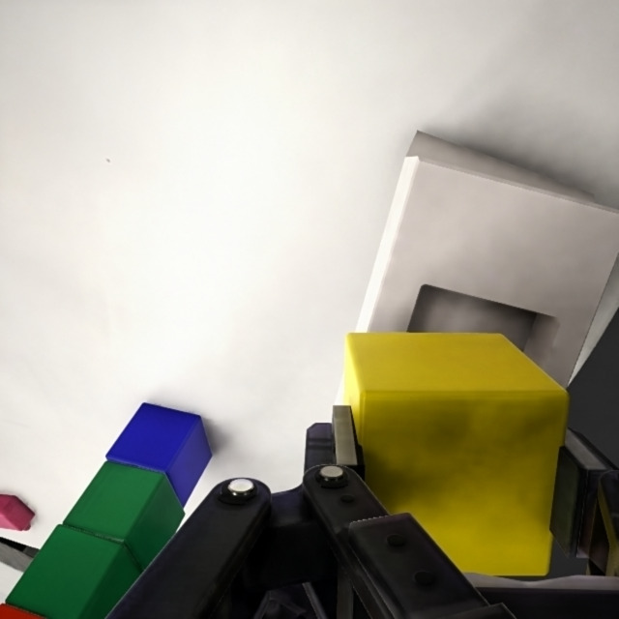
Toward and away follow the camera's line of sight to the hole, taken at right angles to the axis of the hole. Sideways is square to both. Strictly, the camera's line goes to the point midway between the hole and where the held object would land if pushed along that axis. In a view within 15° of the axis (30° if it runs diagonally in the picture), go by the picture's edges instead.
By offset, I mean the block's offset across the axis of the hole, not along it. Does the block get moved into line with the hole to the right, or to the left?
right
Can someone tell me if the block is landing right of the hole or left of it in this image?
It's landing left of it.
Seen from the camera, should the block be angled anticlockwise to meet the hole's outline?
No
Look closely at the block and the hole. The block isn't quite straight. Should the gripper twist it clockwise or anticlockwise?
clockwise
